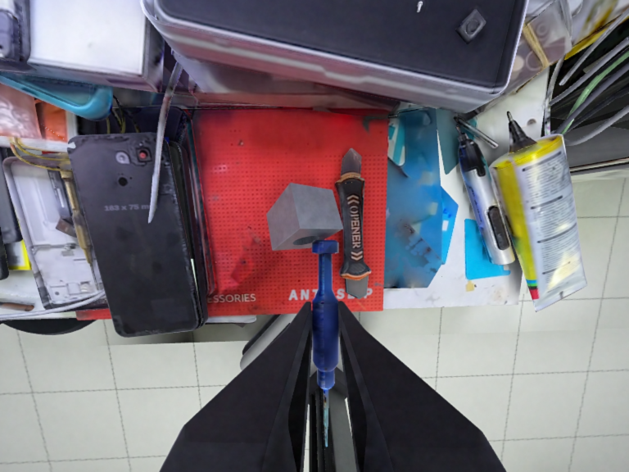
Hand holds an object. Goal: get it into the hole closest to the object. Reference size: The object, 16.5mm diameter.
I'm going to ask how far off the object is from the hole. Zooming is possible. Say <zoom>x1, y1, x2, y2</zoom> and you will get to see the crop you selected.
<zoom>270, 190, 430, 350</zoom>
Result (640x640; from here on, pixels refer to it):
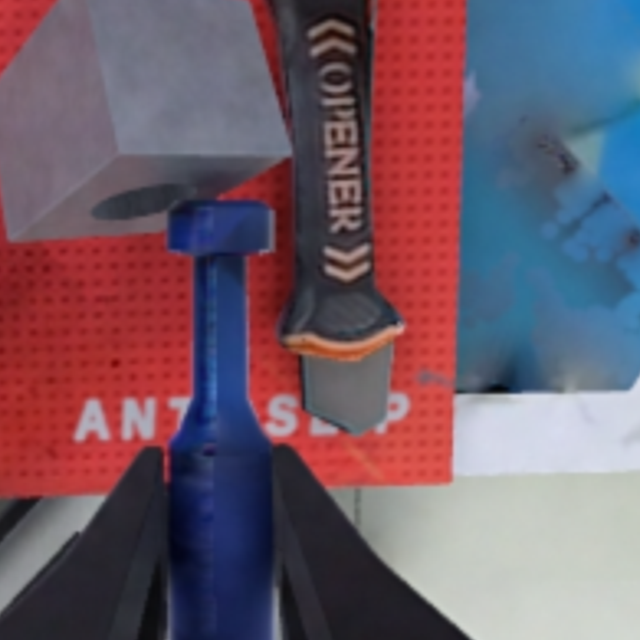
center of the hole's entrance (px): [143, 203]
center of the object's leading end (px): [219, 202]
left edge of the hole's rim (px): [90, 215]
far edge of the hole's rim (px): [148, 215]
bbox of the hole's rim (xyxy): [90, 183, 196, 220]
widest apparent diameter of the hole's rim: 108 px
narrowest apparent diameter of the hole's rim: 29 px
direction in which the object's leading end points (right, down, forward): [0.00, -1.00, 0.09]
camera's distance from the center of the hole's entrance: 11.6 cm
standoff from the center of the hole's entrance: 3 mm
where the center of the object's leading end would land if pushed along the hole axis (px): [214, 183]

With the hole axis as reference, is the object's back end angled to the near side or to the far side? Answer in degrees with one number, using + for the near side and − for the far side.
-10.8

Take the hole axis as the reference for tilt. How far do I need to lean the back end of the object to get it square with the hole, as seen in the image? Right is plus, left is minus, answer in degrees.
13.1°

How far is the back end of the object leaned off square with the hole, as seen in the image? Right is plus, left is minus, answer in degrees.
-13.1°

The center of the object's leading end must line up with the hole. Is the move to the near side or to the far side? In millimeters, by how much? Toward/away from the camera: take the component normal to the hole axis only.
2 mm to the far side

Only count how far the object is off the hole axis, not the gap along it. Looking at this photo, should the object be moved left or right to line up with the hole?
It should be moved left.

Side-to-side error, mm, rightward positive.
12 mm
